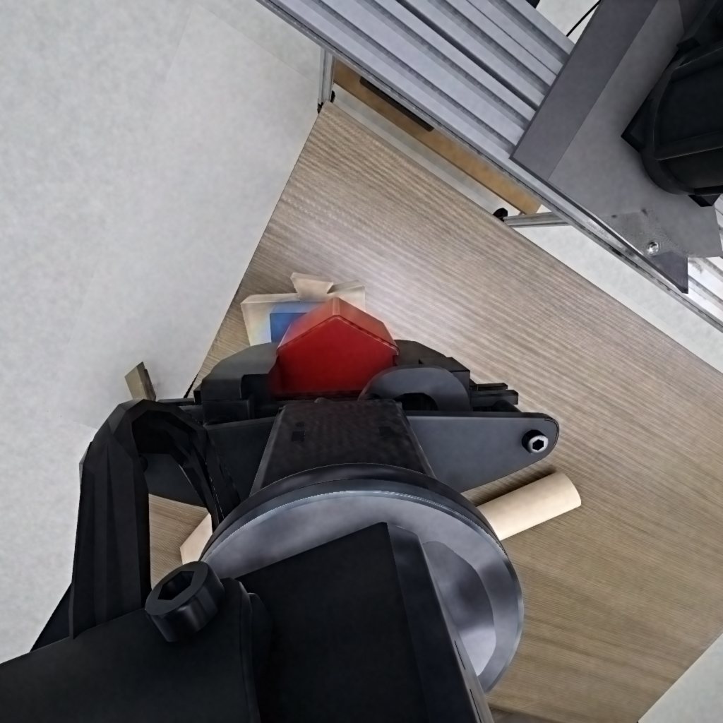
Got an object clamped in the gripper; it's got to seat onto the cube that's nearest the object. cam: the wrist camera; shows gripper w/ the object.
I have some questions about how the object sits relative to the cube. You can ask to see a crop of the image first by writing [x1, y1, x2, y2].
[230, 240, 450, 460]
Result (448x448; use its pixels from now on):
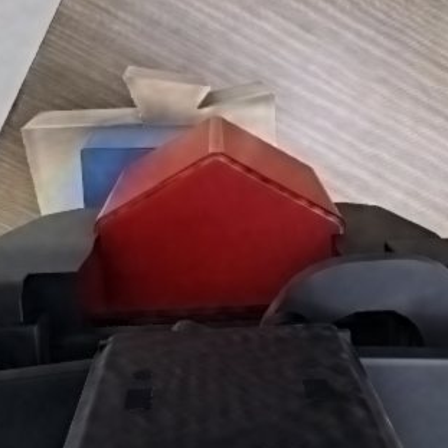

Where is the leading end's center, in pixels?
(218, 221)

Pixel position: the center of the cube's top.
(156, 218)

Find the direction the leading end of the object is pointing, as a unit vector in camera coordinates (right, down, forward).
[-0.07, -0.30, 0.95]

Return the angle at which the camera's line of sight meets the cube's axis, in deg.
16 degrees

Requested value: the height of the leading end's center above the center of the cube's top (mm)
4 mm

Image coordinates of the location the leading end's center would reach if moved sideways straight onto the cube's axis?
(156, 223)

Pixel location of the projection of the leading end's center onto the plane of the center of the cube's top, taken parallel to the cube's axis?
(216, 216)

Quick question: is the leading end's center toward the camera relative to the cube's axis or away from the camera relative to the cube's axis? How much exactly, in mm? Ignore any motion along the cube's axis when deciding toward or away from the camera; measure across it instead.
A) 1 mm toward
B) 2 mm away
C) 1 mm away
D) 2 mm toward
C

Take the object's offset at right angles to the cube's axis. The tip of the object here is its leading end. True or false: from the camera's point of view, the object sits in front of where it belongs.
False

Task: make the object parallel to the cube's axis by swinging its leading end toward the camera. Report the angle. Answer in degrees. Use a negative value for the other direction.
1
